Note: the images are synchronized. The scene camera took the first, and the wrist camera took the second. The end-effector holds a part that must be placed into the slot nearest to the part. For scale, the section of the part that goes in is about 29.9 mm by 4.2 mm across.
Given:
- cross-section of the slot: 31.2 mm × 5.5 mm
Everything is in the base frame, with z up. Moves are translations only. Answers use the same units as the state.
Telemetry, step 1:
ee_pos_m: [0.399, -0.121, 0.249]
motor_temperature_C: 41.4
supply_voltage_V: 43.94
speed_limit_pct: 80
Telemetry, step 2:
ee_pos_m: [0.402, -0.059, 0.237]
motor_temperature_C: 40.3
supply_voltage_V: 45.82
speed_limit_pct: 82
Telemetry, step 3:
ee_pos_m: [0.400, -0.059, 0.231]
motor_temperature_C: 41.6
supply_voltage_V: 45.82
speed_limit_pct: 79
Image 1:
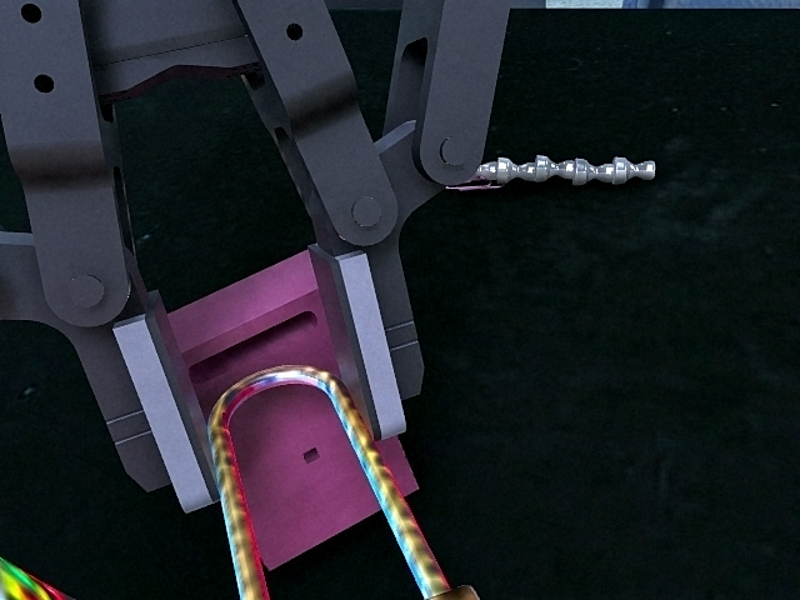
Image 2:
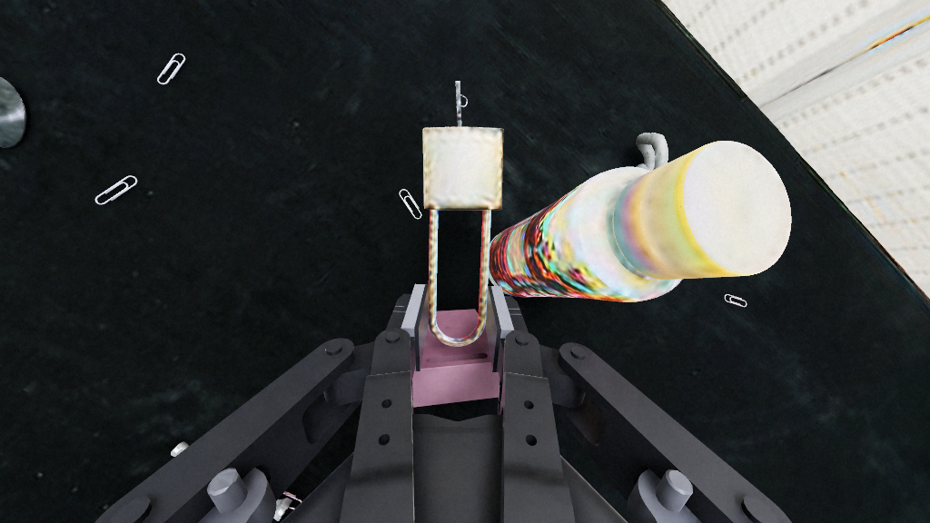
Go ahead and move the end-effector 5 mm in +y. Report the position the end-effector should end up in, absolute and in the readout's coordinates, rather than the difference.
[0.400, -0.054, 0.231]

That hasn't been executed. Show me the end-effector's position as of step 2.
[0.402, -0.059, 0.237]

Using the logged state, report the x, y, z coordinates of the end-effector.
[0.400, -0.059, 0.231]
